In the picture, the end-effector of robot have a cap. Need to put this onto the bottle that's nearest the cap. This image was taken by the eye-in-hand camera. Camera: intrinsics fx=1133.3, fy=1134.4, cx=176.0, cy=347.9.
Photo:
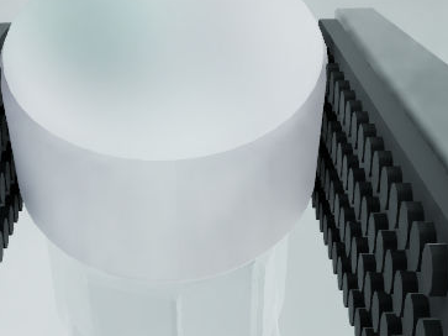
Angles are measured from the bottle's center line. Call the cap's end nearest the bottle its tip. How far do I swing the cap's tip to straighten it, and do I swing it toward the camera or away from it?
7°, toward the camera

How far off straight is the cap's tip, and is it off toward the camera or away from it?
7°, away from the camera

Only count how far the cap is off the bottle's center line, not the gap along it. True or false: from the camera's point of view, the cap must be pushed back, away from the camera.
False

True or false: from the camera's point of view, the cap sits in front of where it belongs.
False
